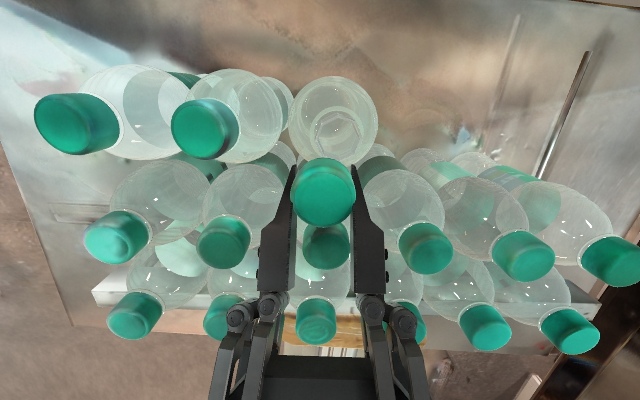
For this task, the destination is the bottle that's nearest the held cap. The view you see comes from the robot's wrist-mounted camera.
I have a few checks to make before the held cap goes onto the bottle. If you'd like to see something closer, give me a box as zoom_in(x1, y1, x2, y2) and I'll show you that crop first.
zoom_in(250, 100, 420, 270)
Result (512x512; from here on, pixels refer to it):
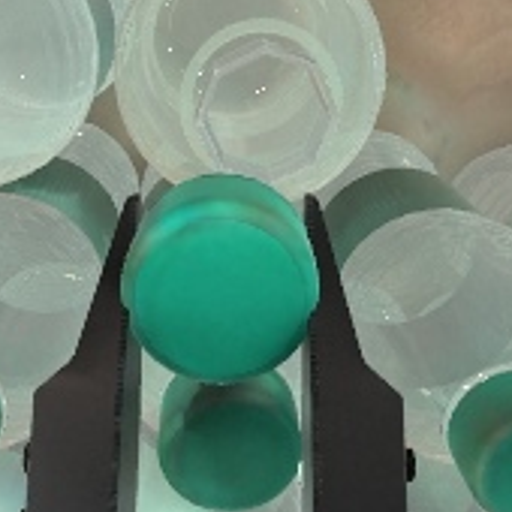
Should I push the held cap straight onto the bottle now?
No. Tilt the held cap's back end 3.3 degrees right, pivoting on its leading end. Shift the held cap 8.2 mm right and 21.5 mm up in the image. Then slide it straight on.
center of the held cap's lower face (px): (222, 260)
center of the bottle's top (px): (267, 120)
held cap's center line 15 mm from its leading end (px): (219, 294)
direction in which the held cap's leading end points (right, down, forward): [0.04, -0.39, 0.92]
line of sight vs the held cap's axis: 20.0 degrees
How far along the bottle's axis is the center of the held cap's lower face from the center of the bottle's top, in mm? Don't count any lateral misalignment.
Can't tell exactly from nearly end-on: about 0 to 16 mm. A side view would help.
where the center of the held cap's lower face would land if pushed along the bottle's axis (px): (220, 236)
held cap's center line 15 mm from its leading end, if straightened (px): (225, 294)
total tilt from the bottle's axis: 3.3 degrees
